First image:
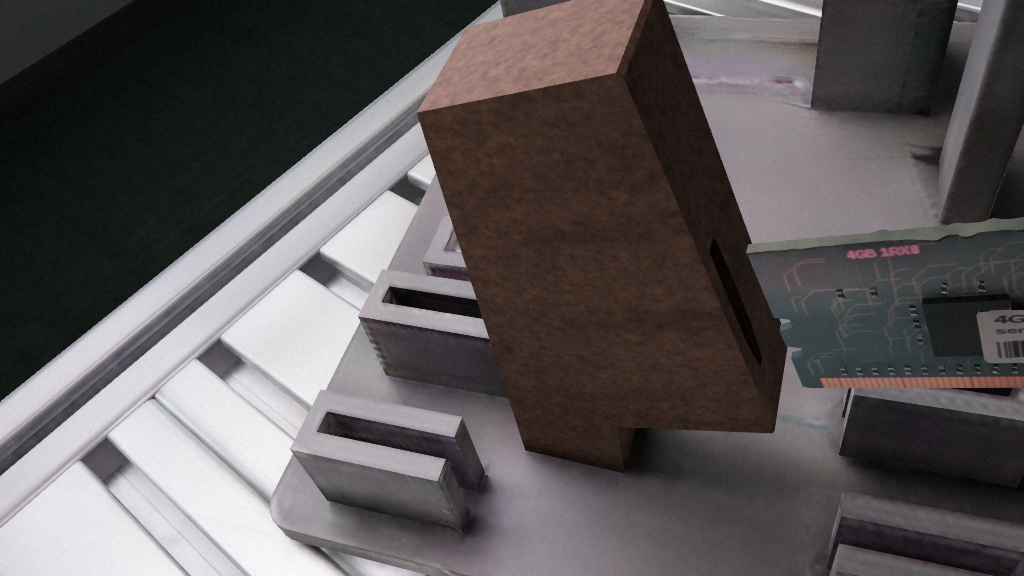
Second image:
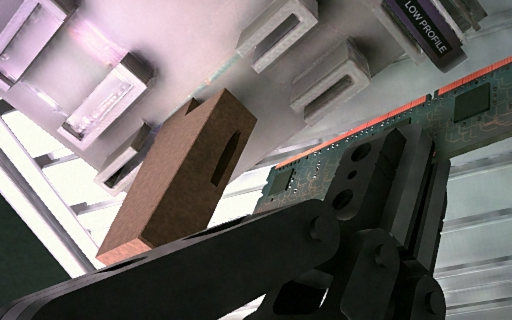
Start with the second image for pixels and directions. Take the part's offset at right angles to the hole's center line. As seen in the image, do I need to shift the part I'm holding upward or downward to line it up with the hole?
upward
